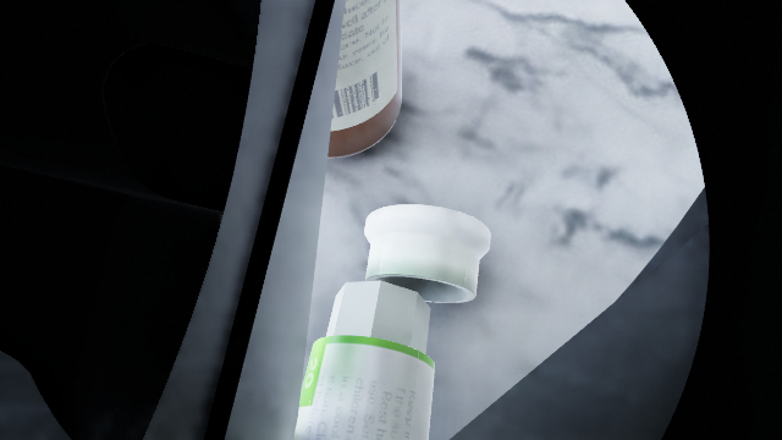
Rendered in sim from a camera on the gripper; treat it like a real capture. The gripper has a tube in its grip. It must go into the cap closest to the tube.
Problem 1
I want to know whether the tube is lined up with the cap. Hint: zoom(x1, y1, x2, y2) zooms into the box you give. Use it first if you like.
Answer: zoom(250, 170, 520, 440)
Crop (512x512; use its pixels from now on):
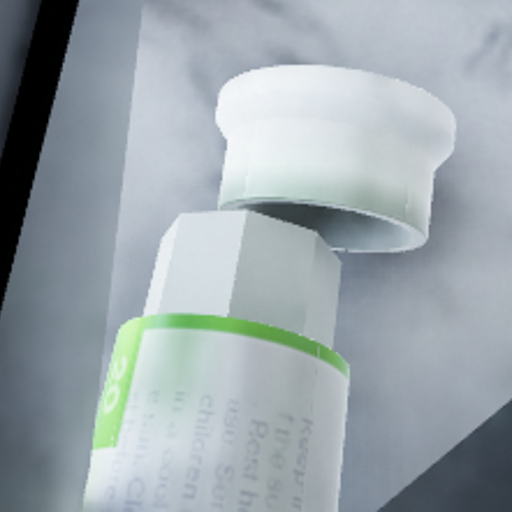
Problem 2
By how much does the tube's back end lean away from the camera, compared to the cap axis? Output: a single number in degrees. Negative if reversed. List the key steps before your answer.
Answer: If it were straight, the tube would be seen about 80° from end-on
It's seen about 67° from end-on
Its back end leans 80 - 67 = 13° toward the camera, so its leading end points away from the camera
So: -13
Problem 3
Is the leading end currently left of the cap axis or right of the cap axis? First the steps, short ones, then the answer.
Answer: Leading end at (251, 249), cap at (320, 228)
Gap along the axis ≈ 5.0 mm
Pushed straight in, it lands at (256, 213)
Its miss has a component of 65.5 px left
Scale that way ≈ 7.37 px/mm
Offset = 65.5 / 7.37 = 8.9 mm
So: Left
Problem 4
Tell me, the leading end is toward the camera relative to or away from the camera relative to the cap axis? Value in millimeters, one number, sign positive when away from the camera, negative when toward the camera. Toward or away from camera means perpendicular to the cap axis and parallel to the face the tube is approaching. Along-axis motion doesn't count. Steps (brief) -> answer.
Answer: Leading end at (251, 249), cap at (320, 228)
Gap along the axis ≈ 5.0 mm
Pushed straight in, it lands at (256, 213)
Its miss has a component of 4.9 px toward the camera
Scale that way ≈ 1.62 px/mm
Offset = 4.9 / 1.62 = 3.0 mm
So: -3.0
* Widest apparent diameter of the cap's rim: 184 px
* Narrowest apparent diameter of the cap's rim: 40 px
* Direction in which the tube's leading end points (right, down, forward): [0.15, -0.82, 0.55]
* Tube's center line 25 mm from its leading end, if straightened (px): (218, 454)
